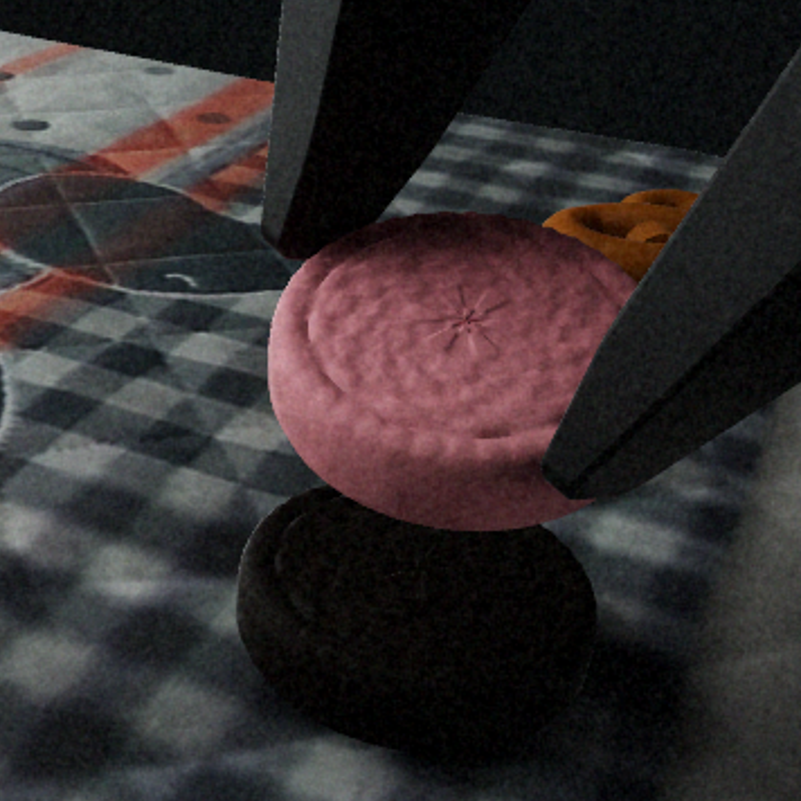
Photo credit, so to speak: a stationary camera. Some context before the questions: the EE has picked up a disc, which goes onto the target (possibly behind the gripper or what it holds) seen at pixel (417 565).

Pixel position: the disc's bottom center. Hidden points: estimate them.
[456, 392]
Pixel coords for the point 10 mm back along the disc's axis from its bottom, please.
[466, 321]
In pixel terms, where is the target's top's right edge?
[598, 599]
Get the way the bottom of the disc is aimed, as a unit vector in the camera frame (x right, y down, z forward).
[0.07, 0.70, 0.71]
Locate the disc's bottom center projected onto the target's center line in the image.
[449, 378]
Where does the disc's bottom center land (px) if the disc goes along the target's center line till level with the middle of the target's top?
[423, 581]
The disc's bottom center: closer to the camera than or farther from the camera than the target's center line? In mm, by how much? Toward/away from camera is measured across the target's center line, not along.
closer, 2.9 mm
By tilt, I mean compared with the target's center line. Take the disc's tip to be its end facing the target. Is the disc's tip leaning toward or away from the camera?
It's leaning away from the camera.
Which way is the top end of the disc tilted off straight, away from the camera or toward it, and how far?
Toward the camera, 15.5 degrees
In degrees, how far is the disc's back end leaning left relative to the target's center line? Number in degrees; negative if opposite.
+1.2
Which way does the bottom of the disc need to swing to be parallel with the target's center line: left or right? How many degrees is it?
left, 1.2 degrees
